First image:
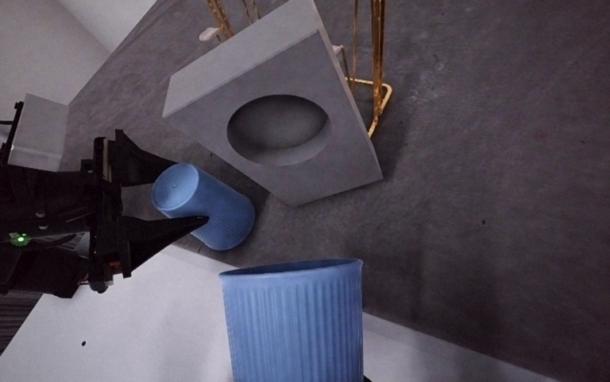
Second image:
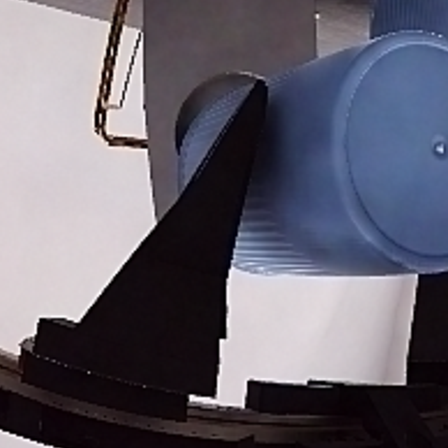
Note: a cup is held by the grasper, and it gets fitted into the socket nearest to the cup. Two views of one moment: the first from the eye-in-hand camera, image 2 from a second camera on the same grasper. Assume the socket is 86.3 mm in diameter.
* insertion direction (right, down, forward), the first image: [-0.11, -0.87, 0.47]
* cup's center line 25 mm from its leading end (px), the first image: (295, 309)
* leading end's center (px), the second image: (272, 178)
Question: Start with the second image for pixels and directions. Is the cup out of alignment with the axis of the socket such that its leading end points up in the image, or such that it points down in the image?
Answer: down
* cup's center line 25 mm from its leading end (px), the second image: (295, 175)
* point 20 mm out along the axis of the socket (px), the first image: (282, 155)
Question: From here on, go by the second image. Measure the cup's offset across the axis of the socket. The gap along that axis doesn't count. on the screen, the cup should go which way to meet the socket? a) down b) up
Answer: b
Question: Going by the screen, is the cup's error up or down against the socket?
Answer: The error is down on the screen.
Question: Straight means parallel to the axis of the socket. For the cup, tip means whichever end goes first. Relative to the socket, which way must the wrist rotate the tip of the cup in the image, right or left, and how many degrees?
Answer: Right, 7 degrees
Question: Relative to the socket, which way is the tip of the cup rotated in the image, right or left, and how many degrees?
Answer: Left, 7 degrees
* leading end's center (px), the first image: (291, 265)
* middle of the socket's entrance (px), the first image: (280, 136)
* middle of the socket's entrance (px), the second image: (238, 135)
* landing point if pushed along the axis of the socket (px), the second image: (233, 147)
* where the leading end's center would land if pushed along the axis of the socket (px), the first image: (280, 129)
